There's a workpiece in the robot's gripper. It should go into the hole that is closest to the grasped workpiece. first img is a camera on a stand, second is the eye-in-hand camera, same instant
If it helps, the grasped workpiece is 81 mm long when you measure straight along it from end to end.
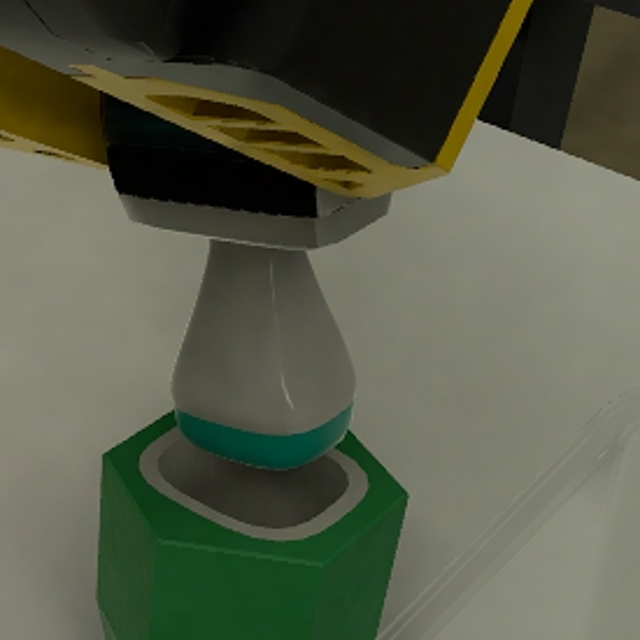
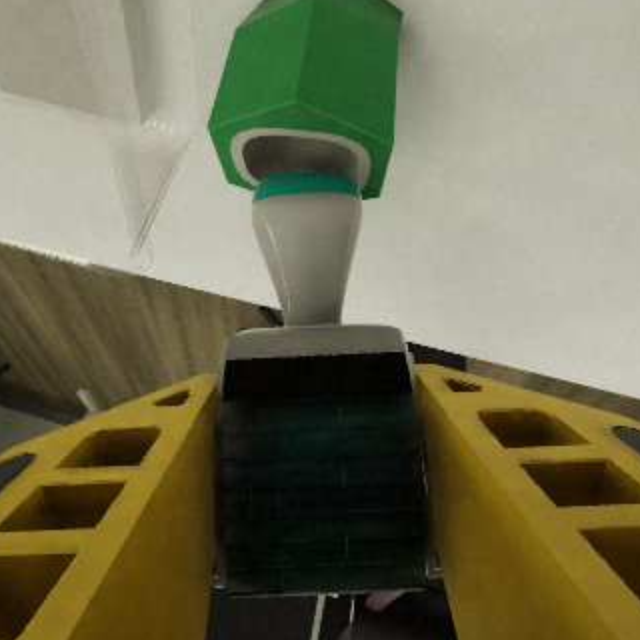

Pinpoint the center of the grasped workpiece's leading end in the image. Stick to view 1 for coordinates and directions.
(264, 443)
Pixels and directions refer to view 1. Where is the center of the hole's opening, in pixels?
(251, 471)
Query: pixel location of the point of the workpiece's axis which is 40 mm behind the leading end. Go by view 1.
(253, 206)
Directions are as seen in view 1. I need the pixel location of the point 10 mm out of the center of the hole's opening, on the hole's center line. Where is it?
(258, 419)
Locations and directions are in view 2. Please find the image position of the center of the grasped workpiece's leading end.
(305, 185)
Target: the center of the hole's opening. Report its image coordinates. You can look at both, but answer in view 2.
(300, 166)
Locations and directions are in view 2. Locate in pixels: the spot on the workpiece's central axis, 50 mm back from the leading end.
(316, 397)
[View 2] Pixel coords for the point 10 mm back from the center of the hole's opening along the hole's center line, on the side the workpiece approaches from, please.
(294, 201)
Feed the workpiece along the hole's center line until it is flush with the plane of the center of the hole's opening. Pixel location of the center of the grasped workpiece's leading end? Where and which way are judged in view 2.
(306, 177)
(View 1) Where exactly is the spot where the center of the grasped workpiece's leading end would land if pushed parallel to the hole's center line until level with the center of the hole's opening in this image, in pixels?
(262, 454)
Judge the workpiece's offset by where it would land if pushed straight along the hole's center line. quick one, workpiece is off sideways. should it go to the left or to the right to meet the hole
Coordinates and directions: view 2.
to the left
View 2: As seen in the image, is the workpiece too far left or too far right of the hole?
Too far right
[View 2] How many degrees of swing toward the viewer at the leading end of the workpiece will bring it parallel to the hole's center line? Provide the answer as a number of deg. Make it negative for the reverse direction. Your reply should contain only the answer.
2
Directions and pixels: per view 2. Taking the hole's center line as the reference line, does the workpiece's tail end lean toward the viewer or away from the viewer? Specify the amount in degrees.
Toward, 2 deg
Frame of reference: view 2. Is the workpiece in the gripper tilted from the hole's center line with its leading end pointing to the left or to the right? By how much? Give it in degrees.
Left, 10 deg
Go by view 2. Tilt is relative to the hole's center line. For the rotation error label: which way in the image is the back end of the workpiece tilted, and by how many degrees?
Right, 10°
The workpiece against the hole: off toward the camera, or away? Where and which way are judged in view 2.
away
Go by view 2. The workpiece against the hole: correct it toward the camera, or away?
toward the camera
